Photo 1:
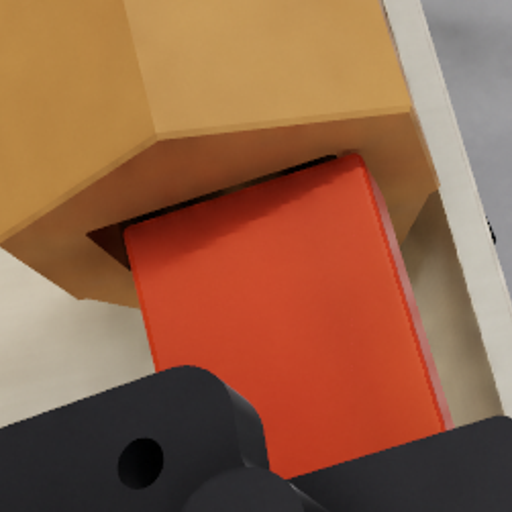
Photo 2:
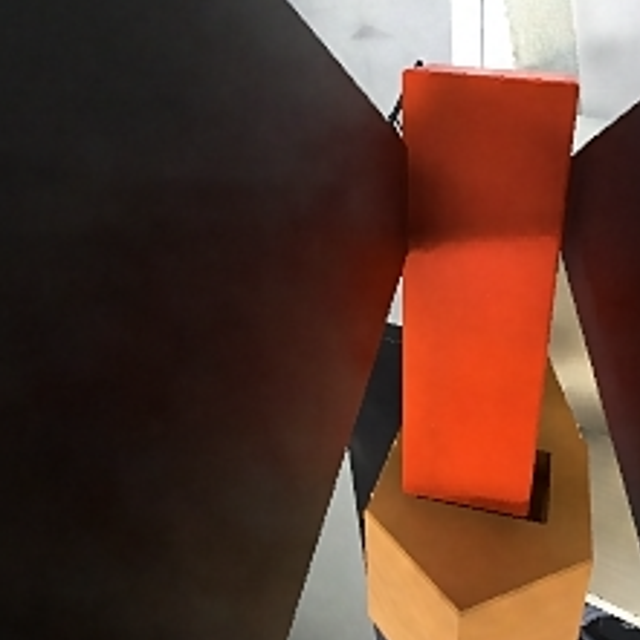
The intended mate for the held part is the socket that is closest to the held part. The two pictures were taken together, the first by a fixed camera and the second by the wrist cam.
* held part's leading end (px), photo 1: (253, 208)
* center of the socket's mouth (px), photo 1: (225, 216)
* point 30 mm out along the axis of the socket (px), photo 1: (291, 471)
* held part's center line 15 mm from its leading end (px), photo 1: (287, 333)
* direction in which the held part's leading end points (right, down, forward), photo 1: [-0.20, -0.91, 0.36]
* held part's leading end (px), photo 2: (470, 472)
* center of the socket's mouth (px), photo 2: (486, 473)
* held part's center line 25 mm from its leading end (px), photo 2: (476, 385)
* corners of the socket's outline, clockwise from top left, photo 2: (436, 430), (551, 452), (548, 525), (413, 496)
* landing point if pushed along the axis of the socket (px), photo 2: (470, 474)
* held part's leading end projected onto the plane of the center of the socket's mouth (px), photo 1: (252, 204)
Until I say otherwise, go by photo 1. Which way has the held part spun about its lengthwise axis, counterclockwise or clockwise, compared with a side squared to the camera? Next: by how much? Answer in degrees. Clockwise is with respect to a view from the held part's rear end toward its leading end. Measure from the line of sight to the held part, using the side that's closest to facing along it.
8.7 degrees counterclockwise
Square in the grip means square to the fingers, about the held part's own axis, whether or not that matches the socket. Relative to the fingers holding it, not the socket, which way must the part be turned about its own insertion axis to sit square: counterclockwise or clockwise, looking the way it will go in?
Counterclockwise
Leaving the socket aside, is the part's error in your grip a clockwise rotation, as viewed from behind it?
Yes
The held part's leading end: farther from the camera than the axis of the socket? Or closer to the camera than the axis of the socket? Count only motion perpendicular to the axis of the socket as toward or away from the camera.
closer
